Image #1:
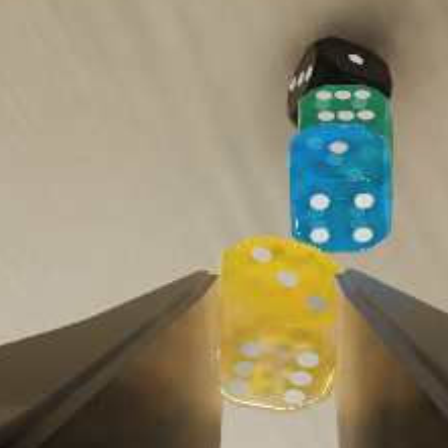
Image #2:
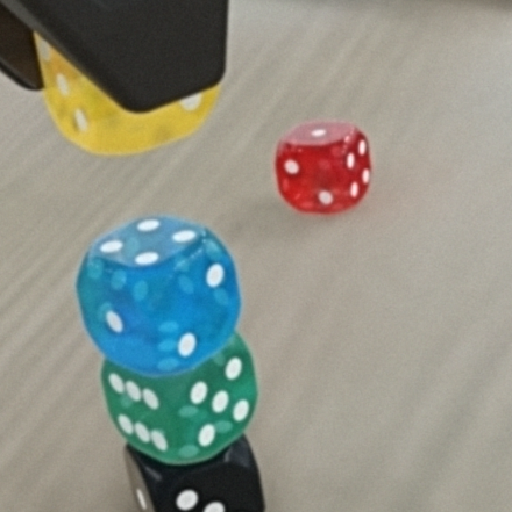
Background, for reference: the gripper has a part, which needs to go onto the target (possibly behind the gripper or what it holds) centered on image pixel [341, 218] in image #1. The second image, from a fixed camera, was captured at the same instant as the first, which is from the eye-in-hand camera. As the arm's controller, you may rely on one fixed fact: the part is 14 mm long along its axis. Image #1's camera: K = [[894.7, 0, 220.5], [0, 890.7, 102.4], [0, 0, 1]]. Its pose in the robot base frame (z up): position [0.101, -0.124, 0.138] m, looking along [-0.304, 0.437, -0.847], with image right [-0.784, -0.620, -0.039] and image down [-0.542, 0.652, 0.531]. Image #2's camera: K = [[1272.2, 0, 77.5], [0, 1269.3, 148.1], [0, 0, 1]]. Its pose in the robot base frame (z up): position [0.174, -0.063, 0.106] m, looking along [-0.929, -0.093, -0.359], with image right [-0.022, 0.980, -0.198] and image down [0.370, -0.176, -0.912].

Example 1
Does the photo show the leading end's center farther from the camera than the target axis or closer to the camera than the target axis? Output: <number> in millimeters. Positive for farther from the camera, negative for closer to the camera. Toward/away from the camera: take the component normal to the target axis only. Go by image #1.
-6.3
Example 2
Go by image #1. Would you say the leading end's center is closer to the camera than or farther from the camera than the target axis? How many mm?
6.3 mm closer
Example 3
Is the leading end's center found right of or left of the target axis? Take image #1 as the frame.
Left
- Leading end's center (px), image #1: (273, 278)
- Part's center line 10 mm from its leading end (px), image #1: (273, 344)
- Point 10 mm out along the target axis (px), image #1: (347, 268)
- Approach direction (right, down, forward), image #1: [0.04, -0.53, 0.85]
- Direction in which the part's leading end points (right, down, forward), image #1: [0.05, -0.54, 0.84]
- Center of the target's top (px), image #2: (147, 240)
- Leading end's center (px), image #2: (136, 128)
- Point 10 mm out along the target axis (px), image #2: (131, 161)
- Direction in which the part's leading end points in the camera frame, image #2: [0.18, 0.91, 0.36]
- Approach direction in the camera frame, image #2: [0.20, 0.91, 0.36]
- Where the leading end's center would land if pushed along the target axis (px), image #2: (167, 283)
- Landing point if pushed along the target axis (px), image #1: (271, 185)
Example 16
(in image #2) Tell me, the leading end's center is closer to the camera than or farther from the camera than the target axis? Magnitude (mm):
11.0 mm closer
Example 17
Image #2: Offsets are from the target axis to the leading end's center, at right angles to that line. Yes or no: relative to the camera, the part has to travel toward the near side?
No
